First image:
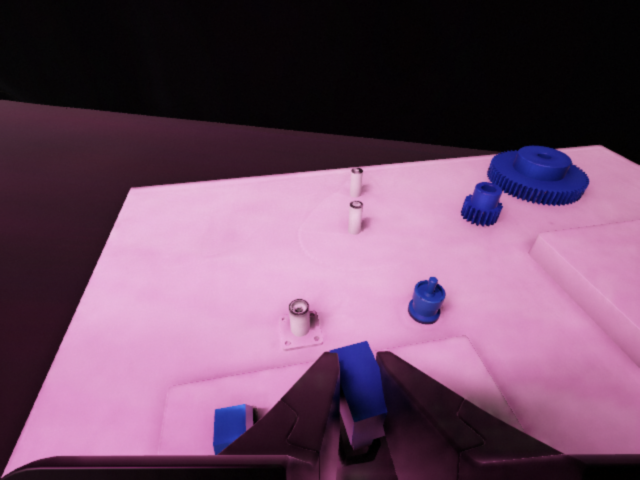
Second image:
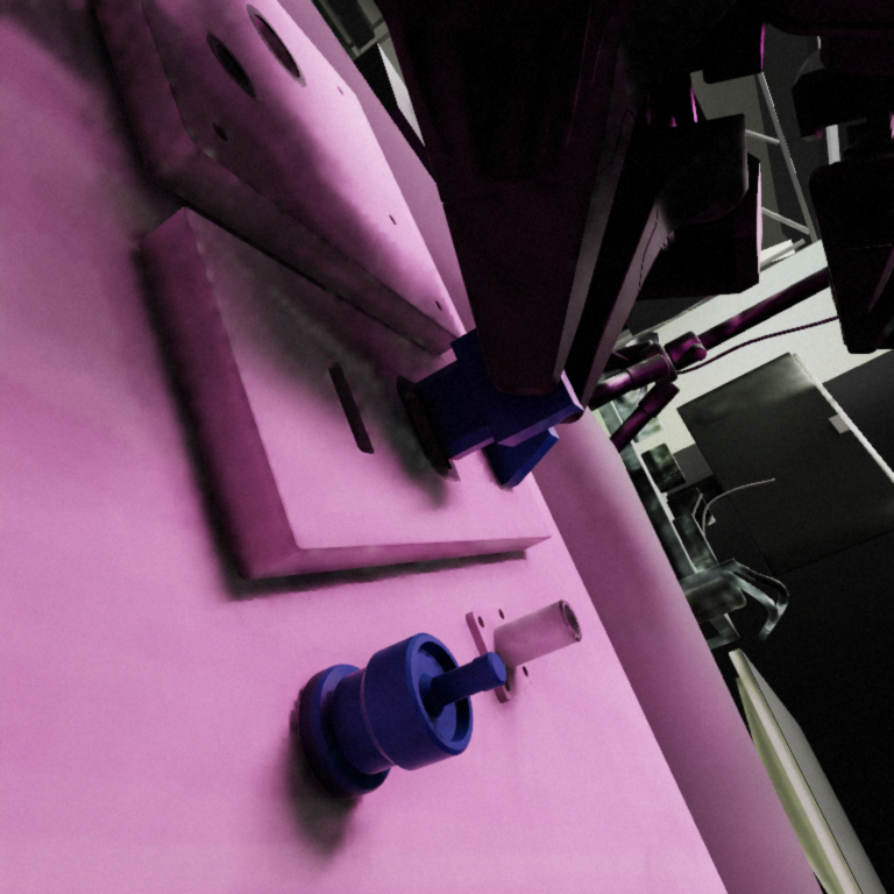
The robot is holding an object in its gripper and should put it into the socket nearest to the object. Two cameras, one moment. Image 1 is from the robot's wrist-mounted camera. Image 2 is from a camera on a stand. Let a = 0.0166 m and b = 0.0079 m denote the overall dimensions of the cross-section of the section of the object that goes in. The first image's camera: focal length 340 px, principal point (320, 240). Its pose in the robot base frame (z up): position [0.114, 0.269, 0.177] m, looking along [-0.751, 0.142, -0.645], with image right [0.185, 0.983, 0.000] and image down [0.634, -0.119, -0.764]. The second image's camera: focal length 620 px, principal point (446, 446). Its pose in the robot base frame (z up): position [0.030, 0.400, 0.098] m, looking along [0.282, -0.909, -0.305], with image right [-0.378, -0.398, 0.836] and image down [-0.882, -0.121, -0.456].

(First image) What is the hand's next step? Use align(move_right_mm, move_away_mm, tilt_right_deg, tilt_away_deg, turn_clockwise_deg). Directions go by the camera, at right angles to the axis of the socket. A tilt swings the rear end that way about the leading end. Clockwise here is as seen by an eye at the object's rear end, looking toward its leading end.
align(-0.5, -0.5, 1, 0, 5)

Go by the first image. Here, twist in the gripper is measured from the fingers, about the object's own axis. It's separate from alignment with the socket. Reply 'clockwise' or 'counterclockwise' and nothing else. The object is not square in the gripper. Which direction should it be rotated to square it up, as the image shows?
clockwise

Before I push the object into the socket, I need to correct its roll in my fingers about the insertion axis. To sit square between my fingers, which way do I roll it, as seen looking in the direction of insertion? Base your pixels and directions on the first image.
Clockwise
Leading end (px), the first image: (356, 419)
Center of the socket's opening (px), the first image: (353, 423)
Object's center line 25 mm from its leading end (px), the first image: (360, 380)
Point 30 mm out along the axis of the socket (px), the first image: (360, 377)
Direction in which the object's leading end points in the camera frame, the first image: [0.02, 0.77, 0.64]
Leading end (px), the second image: (434, 422)
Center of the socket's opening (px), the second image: (426, 427)
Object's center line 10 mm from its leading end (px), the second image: (477, 398)
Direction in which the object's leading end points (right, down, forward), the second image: [-0.85, 0.44, 0.30]
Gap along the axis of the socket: 2.2 mm
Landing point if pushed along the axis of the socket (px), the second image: (424, 427)
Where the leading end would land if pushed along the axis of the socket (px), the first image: (355, 422)
